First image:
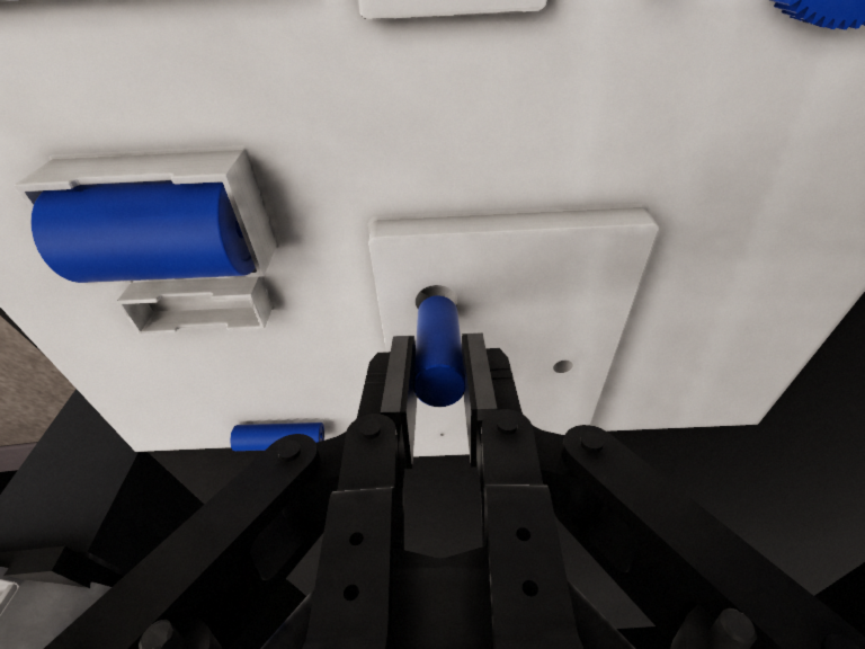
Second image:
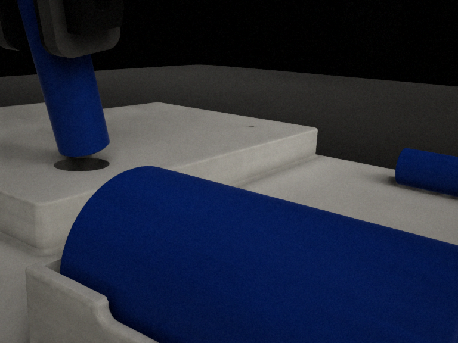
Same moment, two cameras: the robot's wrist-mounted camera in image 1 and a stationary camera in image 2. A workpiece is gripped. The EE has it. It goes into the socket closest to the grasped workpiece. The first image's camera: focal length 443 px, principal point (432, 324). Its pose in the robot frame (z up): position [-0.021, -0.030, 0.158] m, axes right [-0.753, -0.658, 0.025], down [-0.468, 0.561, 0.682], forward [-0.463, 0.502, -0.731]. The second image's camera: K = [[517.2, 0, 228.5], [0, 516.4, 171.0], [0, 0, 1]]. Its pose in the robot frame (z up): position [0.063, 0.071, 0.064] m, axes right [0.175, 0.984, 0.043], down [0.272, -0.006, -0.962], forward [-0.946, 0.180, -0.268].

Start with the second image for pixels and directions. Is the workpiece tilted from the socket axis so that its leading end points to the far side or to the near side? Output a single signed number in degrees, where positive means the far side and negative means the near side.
10
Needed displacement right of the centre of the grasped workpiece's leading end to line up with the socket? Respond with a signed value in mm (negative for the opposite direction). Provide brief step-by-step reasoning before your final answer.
Leading end at (84, 146), socket at (82, 163)
Gap along the axis ≈ 5.3 mm
Pushed straight in, it lands at (85, 162)
Its miss has a component of 3.3 px right
Scale that way ≈ 3.26 px/mm
Offset = 3.3 / 3.26 = 1.0 mm
Answer: -1.0
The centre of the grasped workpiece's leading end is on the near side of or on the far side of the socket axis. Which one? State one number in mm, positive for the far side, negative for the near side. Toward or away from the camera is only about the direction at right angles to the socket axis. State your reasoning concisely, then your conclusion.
The second image: leading end at (84, 146), socket at (82, 163)
The first image: leading end at (437, 313), socket at (436, 301)
Let g be the gap along the axis, d the offset away from the second image's camera, and s the offset to the right in the second image
s ≈ 1.0 mm
In the second image it looks 5.4 mm out along the axis: 0.97 g + 0.26 d = 5.4
In the first image it looks 0.3 mm across the axis (right is positive): 0.79 d - 0.62 s = 0.3
Solving: g = 5.3 mm, d = 1.2 mm
Answer: 1.2
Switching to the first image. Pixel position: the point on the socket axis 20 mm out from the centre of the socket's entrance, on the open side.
(438, 336)
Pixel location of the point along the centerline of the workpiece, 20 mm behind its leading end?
(438, 338)
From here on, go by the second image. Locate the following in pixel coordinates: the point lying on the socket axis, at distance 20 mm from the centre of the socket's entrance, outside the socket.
(79, 100)
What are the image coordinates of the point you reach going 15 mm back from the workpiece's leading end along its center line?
(73, 102)
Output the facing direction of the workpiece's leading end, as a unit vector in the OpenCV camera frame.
[0.10, 0.88, 0.46]
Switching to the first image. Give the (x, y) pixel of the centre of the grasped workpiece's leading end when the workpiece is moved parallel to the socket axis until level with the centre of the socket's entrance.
(437, 304)
